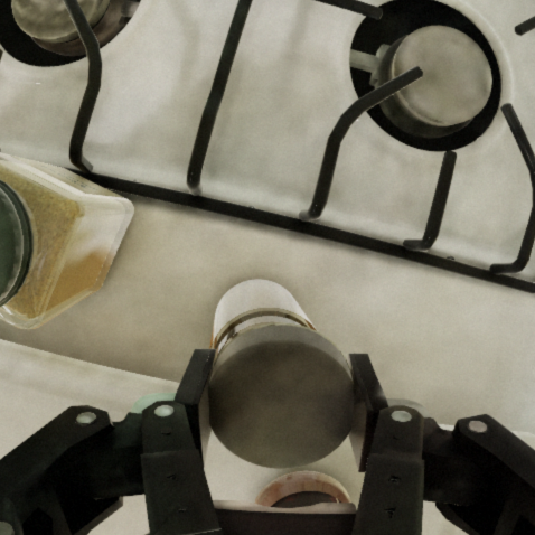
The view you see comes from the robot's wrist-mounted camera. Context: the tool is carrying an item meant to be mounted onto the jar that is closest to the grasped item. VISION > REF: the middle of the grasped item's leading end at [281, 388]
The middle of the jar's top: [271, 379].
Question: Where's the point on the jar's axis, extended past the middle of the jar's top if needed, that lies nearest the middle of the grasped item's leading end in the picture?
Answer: [273, 388]
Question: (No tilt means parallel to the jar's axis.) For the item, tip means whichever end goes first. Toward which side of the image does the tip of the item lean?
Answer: Right
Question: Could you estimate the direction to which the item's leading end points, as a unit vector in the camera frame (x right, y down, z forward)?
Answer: [-0.05, -0.30, 0.95]
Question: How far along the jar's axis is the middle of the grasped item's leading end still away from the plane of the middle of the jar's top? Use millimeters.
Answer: 8.4 mm
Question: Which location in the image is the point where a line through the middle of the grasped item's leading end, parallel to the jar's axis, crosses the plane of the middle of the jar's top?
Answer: [278, 379]
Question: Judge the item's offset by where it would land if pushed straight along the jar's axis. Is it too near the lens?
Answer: No
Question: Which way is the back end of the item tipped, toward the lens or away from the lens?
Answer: Away from the lens
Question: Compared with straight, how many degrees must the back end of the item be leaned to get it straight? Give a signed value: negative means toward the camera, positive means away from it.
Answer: -6°
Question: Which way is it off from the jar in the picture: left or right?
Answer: Right
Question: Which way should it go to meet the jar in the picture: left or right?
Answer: Left
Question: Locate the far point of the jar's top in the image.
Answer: [285, 430]
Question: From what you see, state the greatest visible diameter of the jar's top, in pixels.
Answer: 118
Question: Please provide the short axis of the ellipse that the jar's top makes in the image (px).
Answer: 109
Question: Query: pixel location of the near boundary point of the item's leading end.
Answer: [263, 323]
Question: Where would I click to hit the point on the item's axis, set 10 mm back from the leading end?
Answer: [281, 405]
